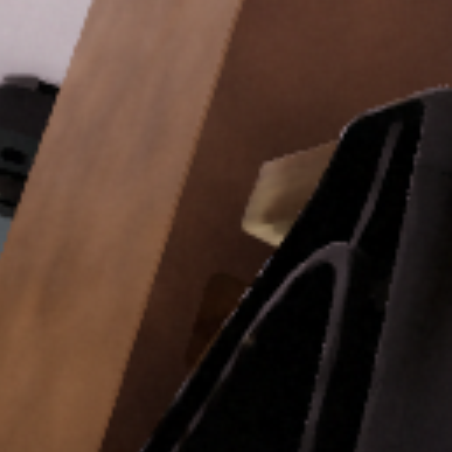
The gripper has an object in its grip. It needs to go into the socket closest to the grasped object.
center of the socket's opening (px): [240, 335]
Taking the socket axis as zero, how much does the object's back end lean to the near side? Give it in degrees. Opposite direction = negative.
0
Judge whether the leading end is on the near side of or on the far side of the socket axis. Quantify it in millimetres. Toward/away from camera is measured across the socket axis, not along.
2 mm to the far side
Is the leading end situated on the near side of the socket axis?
no
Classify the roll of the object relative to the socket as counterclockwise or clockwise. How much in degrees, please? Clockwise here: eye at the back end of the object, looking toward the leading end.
3° clockwise
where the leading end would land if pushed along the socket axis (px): [235, 223]
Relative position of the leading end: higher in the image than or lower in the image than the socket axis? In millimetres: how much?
10 mm higher
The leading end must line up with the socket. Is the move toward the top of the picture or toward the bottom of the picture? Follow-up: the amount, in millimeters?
10 mm down
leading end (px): [278, 210]
